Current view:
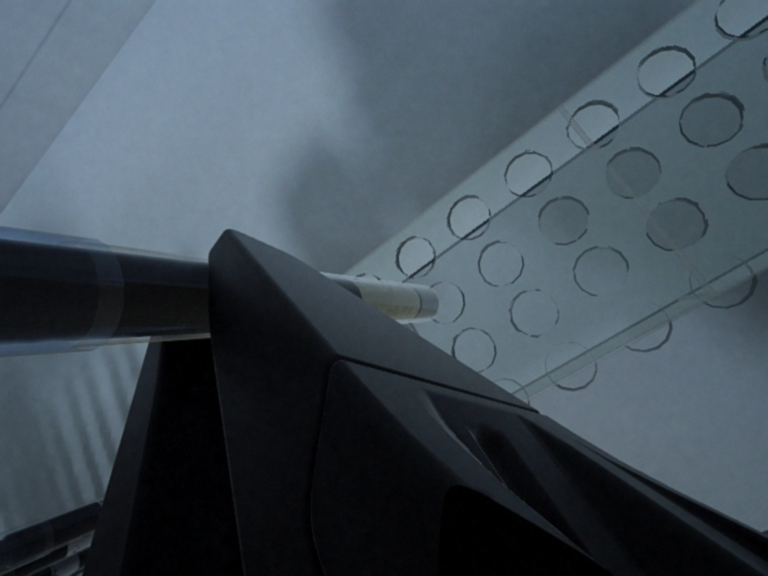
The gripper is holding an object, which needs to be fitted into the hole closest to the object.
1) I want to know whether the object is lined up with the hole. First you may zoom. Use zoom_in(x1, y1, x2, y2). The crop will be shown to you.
zoom_in(340, 220, 500, 380)
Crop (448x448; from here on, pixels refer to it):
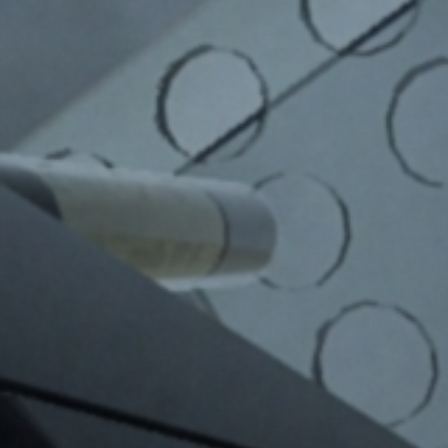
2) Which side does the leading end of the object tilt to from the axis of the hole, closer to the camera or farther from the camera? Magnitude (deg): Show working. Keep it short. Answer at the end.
Leading end at (234, 234)
20 mm back along its center line: (143, 232)
If it were straight, that would be at (143, 234)
The difference has a component of 0.2 px farther from the camera
At about 11.5 px/mm, that's 0.2 / 11.5 = 0.0 mm
Its rear end leans asin(0.0 / 20) = 0° that way
=> 0°
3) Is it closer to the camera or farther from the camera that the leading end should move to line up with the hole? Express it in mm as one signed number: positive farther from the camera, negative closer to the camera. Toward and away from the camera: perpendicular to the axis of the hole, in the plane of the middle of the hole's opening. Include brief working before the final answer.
Leading end at (234, 234), hole at (288, 231)
Gap along the axis ≈ 10.6 mm
Pushed straight in, it lands at (272, 234)
Its miss has a component of 15.8 px farther from the camera
Scale that way ≈ 9.54 px/mm
Offset = 15.8 / 9.54 = 1.7 mm
=> -1.7
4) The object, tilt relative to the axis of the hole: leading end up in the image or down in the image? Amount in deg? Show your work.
Leading end at (234, 234)
20 mm back along its center line: (143, 232)
If it were straight, that would be at (143, 234)
The difference has a component of 2.5 px up in the image
At about 12.69 px/mm, that's 2.5 / 12.69 = 0.2 mm
Its rear end leans asin(0.2 / 20) = 1° that way, so its leading end points down in the image
=> Down, 1°
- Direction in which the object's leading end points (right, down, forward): [0.44, 0.04, 0.90]
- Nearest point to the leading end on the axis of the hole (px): (251, 230)
